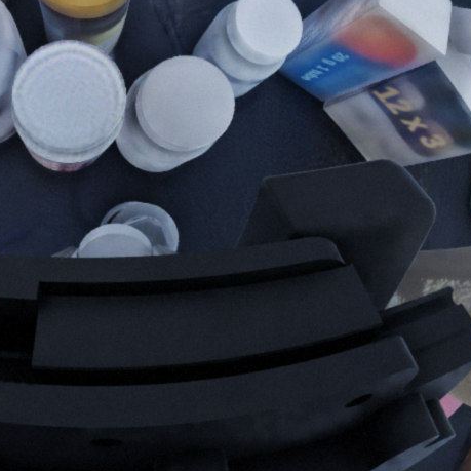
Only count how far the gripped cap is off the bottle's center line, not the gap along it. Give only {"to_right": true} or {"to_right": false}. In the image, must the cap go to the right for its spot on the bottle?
{"to_right": true}
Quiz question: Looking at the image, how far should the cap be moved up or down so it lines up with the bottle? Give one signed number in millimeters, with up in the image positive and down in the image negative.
+2.7 mm
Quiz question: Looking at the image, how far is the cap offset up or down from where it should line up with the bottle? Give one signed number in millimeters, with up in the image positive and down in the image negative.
-2.7 mm
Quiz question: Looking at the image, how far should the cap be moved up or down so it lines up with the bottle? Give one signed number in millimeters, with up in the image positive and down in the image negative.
+2.7 mm
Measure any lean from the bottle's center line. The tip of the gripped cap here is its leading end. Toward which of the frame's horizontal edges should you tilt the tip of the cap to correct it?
Toward the bottom edge
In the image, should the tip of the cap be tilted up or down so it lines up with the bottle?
down
